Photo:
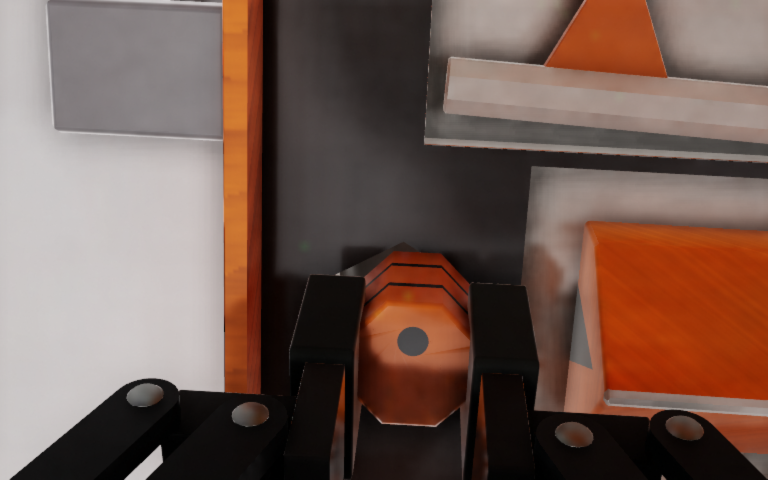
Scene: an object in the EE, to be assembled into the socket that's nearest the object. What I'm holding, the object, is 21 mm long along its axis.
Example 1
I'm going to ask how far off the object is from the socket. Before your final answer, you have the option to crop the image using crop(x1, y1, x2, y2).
crop(240, 150, 570, 480)
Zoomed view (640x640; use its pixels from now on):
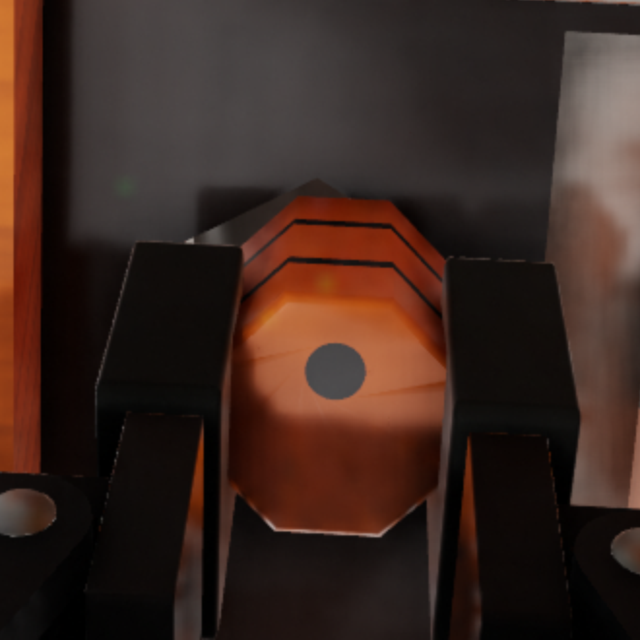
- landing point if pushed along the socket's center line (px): (339, 294)
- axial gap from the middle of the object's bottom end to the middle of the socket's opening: 1.0 mm
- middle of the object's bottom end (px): (338, 299)
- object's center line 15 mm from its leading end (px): (334, 381)

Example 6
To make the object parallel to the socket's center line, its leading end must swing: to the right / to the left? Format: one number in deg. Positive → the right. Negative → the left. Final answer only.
1

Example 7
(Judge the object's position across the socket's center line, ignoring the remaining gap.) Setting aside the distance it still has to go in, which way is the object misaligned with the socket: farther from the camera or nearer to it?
Nearer

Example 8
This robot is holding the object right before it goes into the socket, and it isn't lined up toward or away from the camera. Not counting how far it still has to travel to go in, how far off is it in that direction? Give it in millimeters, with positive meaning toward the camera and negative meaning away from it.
+2.1 mm
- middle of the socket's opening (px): (310, 320)
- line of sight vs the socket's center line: 20°
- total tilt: 1°
